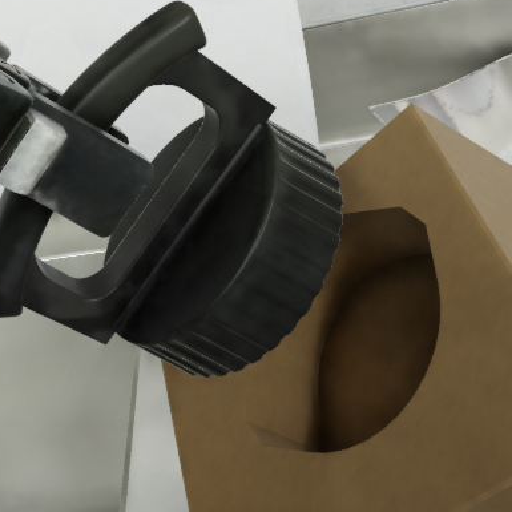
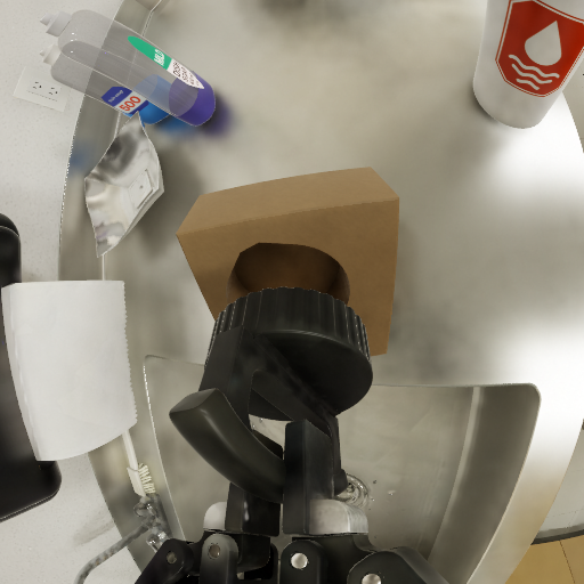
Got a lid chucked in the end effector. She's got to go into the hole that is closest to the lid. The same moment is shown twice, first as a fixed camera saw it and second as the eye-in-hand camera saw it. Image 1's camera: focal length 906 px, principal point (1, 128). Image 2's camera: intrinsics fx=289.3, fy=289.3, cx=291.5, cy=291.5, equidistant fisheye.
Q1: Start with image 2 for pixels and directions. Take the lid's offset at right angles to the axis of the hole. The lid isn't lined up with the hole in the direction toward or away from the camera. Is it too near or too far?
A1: Too near

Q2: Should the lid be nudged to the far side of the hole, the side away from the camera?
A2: Yes

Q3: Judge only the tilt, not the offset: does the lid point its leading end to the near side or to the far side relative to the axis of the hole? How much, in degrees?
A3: 0°

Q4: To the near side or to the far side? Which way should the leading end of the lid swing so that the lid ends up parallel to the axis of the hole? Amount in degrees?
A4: 0°

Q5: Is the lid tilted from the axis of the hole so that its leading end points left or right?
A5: right

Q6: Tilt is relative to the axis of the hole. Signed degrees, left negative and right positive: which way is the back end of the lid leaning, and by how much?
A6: -4°
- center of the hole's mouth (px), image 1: (331, 327)
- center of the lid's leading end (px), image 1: (242, 254)
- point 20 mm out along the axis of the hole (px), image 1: (280, 303)
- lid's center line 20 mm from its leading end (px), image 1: (184, 222)
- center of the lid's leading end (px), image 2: (289, 346)
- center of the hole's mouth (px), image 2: (288, 297)
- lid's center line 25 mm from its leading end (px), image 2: (286, 394)
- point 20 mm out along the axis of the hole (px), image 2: (289, 323)
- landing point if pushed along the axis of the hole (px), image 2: (287, 285)
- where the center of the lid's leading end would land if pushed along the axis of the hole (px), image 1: (356, 311)

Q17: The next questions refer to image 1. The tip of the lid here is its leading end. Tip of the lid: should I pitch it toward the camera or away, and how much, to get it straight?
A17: Away, 3°

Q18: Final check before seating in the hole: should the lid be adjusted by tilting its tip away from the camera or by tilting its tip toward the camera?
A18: It should be adjusted by tilting its tip 3° away from the camera.
